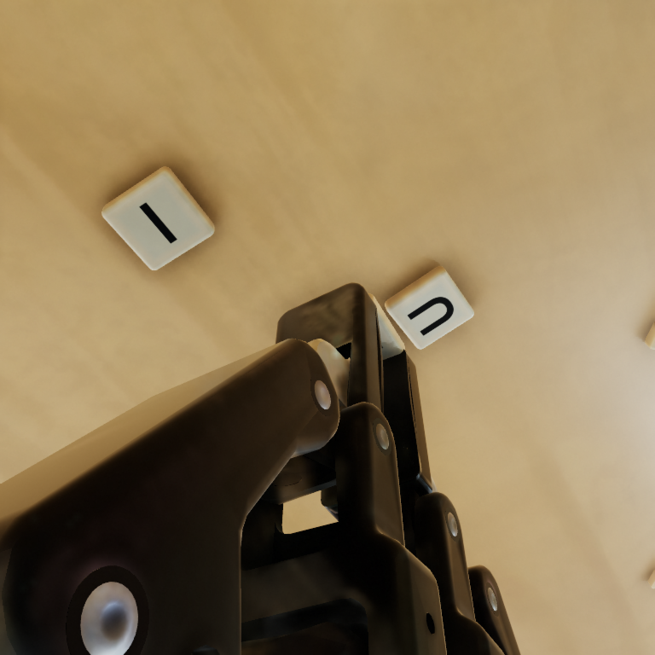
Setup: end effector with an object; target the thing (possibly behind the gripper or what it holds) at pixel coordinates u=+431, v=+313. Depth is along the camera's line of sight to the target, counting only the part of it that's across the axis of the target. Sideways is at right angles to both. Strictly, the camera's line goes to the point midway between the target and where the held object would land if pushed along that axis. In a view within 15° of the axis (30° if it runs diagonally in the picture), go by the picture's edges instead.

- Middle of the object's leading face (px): (353,331)
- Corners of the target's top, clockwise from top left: (384,309), (445,269), (477,316), (419,352)
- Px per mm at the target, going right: 3.7
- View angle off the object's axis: 42°
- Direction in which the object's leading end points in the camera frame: [0.06, -0.67, 0.74]
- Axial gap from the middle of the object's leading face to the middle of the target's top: 19 mm
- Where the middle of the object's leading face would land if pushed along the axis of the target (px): (339,291)
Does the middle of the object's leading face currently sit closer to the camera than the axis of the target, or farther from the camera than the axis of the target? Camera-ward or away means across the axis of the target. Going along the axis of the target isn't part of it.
Closer
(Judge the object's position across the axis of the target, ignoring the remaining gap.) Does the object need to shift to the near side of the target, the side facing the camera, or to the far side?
far
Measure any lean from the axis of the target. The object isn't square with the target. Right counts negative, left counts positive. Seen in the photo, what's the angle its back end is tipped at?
14°
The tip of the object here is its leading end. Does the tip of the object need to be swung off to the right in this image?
No.
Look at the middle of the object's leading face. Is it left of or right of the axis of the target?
Left
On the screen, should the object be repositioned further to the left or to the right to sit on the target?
It should be repositioned further to the right.
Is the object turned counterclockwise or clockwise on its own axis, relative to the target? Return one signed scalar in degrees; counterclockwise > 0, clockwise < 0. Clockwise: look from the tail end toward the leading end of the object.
-6
